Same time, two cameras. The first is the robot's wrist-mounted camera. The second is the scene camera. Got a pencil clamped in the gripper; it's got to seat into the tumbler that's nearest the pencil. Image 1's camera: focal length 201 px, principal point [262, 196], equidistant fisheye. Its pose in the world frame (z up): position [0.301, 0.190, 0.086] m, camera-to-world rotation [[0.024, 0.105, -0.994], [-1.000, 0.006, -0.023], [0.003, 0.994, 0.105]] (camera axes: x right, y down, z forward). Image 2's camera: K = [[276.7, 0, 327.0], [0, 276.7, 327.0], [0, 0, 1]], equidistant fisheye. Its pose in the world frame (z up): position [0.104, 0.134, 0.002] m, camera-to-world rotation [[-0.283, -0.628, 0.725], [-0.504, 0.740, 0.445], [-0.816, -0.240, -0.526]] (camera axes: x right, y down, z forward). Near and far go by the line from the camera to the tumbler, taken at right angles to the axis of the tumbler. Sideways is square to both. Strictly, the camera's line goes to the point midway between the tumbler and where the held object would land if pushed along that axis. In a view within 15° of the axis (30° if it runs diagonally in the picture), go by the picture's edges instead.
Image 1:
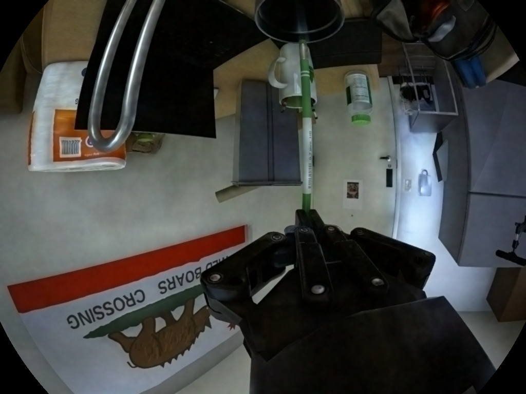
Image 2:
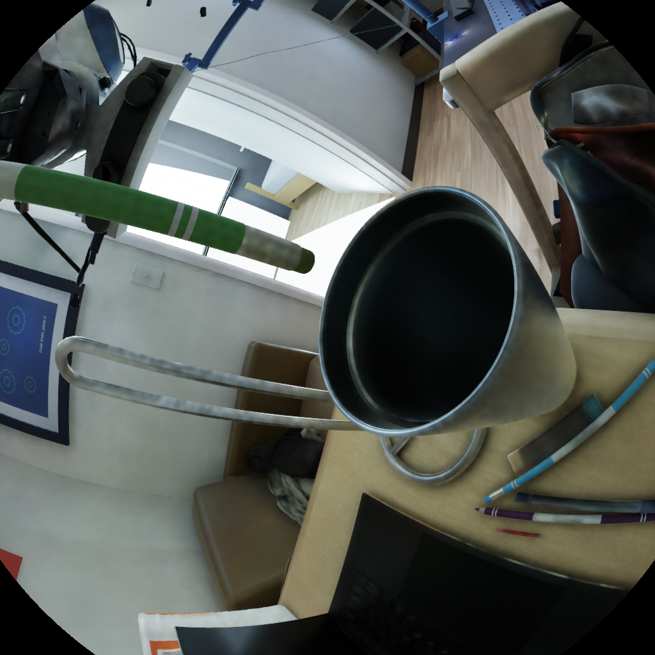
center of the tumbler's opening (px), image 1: [300, 19]
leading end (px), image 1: [302, 40]
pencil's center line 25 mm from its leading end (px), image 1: [304, 66]
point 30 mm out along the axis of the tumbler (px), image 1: [302, 43]
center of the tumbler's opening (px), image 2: [391, 299]
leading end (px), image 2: [309, 263]
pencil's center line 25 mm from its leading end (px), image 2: [214, 231]
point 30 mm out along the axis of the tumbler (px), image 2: [304, 262]
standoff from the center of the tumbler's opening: 0.0280 m
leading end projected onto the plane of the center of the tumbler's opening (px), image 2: [388, 297]
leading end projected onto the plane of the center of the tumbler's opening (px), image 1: [299, 18]

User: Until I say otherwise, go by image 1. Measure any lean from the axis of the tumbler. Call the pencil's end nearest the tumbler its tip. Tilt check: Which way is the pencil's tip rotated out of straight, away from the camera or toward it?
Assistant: The tip is rotated 10° toward the camera.

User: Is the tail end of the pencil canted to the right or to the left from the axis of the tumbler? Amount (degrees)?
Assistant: 1 deg left

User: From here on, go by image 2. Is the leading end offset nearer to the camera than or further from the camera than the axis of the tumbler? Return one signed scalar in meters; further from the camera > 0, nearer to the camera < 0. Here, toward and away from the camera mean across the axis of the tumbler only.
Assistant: 0.0015

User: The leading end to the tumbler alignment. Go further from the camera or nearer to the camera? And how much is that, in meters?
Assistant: 0.0015 m nearer
